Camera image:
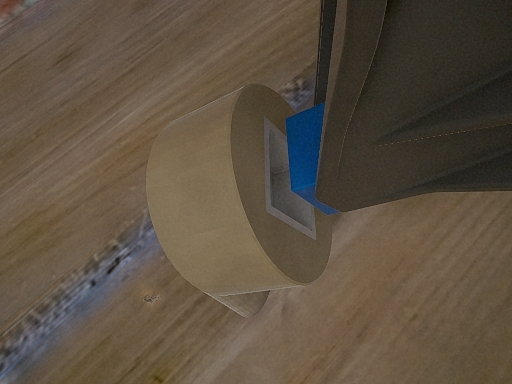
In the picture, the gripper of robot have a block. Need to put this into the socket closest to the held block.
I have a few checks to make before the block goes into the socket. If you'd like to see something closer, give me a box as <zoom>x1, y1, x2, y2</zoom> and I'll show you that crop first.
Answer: <zoom>210, 50, 400, 240</zoom>
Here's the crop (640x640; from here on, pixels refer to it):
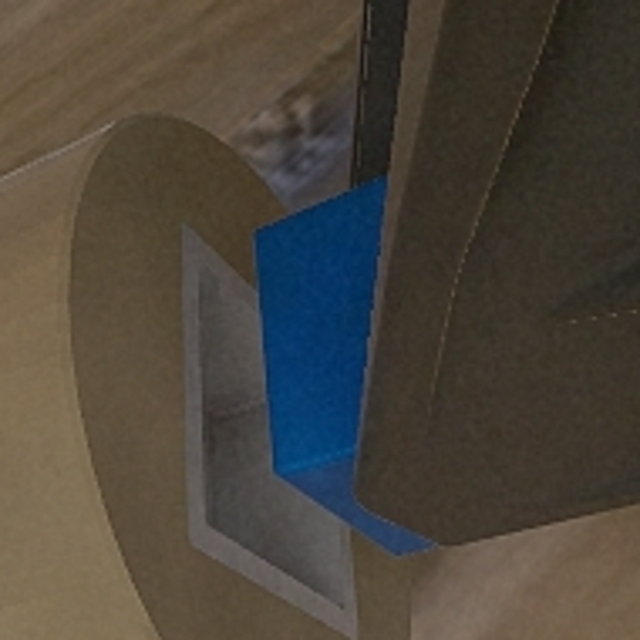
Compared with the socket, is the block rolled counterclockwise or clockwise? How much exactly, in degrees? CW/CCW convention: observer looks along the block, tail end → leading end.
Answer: Counterclockwise, 2°
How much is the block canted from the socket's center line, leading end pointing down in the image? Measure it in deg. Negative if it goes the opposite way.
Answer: 1
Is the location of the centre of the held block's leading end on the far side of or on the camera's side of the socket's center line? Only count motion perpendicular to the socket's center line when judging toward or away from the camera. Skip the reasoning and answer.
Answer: Camera's side
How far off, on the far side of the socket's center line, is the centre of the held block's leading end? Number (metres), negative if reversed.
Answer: -0.003
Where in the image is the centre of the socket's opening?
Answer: (274, 440)
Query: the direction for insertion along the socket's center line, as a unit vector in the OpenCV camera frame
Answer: [-0.83, 0.25, 0.50]
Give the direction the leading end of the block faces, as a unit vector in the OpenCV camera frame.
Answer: [-0.83, 0.26, 0.50]
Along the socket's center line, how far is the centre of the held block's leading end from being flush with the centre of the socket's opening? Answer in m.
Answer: 0.007 m
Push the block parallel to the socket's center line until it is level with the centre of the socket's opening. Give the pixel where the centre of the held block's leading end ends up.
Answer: (256, 421)
